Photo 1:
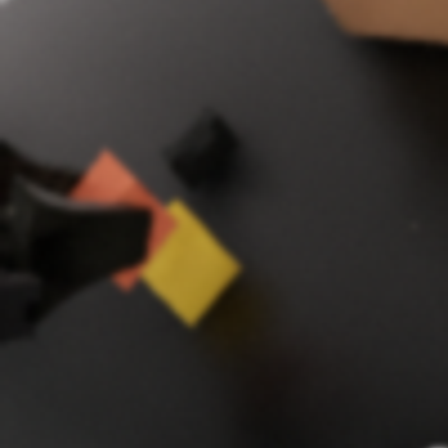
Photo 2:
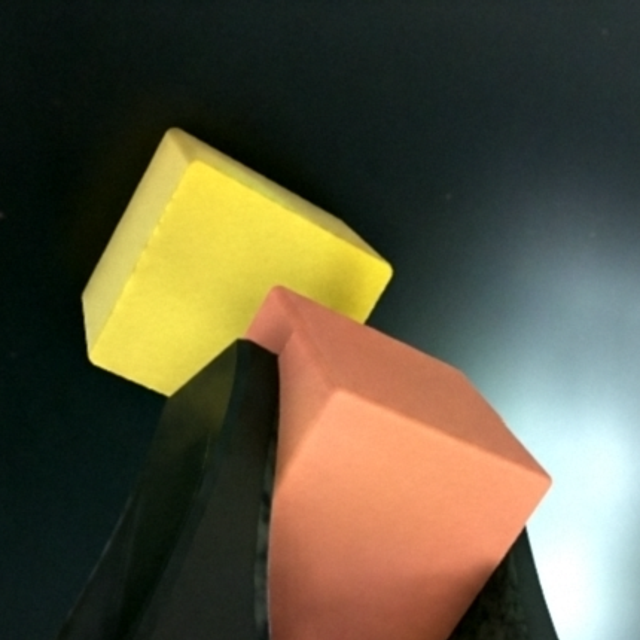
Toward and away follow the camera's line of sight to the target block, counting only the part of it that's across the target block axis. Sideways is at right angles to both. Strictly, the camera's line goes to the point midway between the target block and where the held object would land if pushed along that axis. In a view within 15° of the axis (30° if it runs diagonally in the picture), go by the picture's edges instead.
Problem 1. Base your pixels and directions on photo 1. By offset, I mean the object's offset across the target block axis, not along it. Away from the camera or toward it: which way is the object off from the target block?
toward

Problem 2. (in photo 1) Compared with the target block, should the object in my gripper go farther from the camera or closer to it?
It should go farther from the camera.

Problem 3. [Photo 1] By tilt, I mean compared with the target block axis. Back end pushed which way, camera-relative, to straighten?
Away from the camera.

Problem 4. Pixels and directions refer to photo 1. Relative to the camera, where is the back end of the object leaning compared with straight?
Toward the camera

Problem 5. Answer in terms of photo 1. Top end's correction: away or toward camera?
away

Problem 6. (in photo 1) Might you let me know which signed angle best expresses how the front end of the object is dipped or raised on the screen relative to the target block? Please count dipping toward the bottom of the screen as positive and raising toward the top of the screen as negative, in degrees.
-3°

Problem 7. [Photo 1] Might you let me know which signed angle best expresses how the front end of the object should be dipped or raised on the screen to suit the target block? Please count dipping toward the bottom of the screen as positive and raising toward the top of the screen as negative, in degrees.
+3°

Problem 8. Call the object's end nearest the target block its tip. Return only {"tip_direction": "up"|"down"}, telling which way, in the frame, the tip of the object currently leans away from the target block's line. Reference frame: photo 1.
{"tip_direction": "up"}

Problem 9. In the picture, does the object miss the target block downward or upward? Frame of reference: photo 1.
It misses downward in the picture.

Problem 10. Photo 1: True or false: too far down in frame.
True
